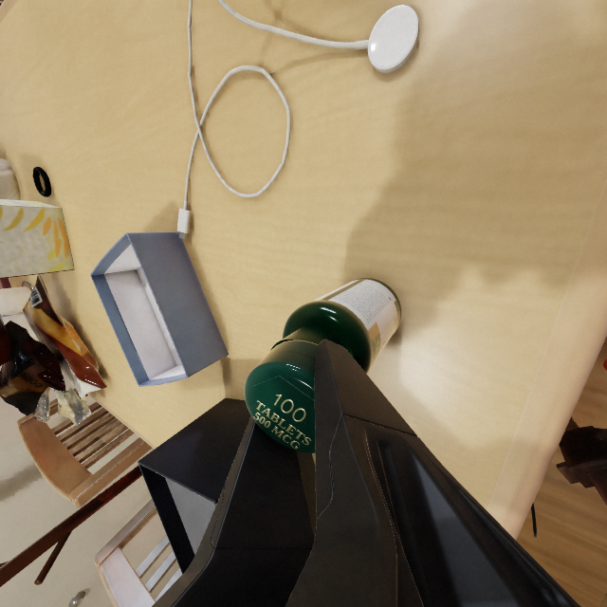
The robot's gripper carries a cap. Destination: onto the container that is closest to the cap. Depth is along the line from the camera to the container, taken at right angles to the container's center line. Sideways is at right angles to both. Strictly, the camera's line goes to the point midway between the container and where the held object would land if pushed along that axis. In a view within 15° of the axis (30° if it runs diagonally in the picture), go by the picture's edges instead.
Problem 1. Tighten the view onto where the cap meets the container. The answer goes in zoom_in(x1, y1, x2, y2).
zoom_in(220, 300, 410, 490)
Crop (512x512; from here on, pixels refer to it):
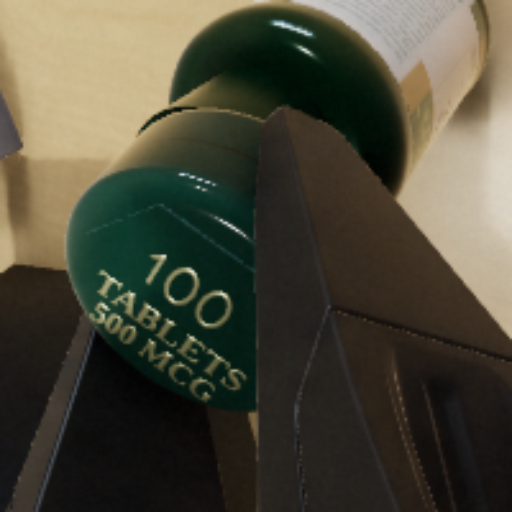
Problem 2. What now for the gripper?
Tilt the cap's back end 11° up in the image, pivoting on its leading end. Shift the cap 6 mm up in the image and 6 mm away from the camera. Then push it straight on.
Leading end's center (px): x=236, y=219
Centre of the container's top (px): x=204, y=194
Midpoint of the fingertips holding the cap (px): x=210, y=202
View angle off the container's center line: 45°
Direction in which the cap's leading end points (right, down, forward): [0.38, -0.37, 0.85]
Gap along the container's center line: 4 mm
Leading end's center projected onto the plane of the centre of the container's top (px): x=250, y=206
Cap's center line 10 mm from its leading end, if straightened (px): x=200, y=255
